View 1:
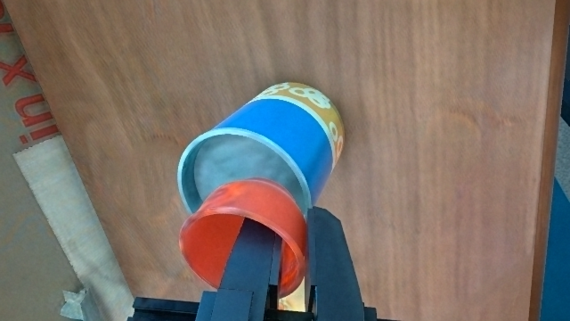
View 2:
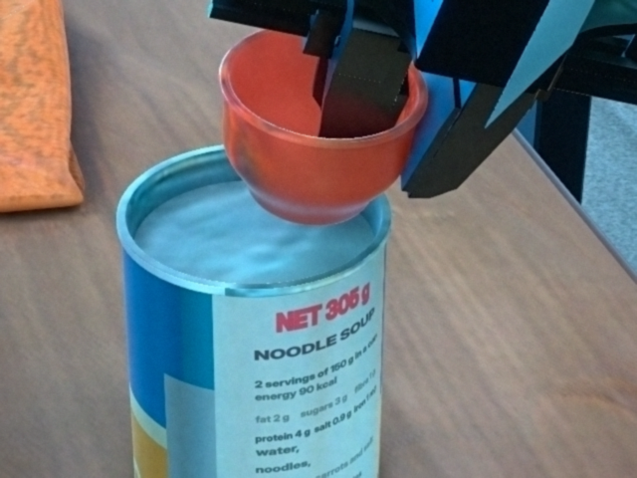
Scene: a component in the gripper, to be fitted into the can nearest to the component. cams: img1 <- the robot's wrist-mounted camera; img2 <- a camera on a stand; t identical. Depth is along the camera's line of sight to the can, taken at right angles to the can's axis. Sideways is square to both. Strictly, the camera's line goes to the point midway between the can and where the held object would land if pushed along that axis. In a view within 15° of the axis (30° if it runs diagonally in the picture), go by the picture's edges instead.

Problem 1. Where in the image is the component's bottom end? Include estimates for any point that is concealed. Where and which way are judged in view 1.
(264, 202)
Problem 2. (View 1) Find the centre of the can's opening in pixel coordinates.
(240, 197)
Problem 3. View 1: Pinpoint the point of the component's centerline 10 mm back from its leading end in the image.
(257, 218)
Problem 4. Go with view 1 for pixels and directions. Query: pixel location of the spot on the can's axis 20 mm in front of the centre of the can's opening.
(218, 222)
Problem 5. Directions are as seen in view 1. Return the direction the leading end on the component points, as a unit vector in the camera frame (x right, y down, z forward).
[0.24, -0.55, 0.80]
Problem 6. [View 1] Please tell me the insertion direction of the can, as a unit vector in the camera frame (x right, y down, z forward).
[0.33, -0.43, 0.84]
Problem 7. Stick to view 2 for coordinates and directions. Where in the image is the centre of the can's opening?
(254, 210)
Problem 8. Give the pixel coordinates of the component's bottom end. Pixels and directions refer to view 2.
(308, 191)
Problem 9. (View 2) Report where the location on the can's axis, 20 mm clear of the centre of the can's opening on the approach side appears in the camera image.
(253, 136)
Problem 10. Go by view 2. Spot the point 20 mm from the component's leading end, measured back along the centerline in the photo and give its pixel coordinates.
(318, 122)
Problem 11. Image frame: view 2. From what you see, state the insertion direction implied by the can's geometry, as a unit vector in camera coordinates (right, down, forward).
[-0.01, 0.84, 0.54]
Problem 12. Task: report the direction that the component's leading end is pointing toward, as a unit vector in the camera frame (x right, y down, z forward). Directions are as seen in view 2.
[-0.12, 0.77, 0.63]
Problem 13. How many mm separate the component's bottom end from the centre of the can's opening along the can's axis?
3.2 mm
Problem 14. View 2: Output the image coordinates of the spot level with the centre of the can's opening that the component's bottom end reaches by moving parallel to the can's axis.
(308, 203)
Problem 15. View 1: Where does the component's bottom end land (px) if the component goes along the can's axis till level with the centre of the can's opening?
(267, 198)
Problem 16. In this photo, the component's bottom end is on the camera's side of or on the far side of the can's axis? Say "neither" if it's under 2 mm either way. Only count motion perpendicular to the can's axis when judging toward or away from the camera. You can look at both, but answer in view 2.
far side
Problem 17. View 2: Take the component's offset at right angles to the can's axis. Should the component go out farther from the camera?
No
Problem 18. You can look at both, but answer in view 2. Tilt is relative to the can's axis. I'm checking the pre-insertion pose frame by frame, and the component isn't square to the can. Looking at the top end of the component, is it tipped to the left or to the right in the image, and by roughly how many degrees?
To the right, about 6.1°
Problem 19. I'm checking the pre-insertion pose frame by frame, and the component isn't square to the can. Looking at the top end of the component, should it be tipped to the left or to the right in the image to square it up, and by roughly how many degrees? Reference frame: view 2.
To the left, about 6.1°
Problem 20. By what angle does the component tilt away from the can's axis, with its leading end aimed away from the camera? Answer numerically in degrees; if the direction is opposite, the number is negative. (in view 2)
6.7
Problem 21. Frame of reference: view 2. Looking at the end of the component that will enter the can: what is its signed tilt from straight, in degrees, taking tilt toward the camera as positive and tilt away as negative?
-6.7°
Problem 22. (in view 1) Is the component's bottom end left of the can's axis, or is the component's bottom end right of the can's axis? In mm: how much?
9.7 mm right
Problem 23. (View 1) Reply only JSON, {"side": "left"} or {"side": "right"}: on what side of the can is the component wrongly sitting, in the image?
{"side": "right"}
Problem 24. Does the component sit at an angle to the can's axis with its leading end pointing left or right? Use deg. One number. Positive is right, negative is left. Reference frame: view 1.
-8.5
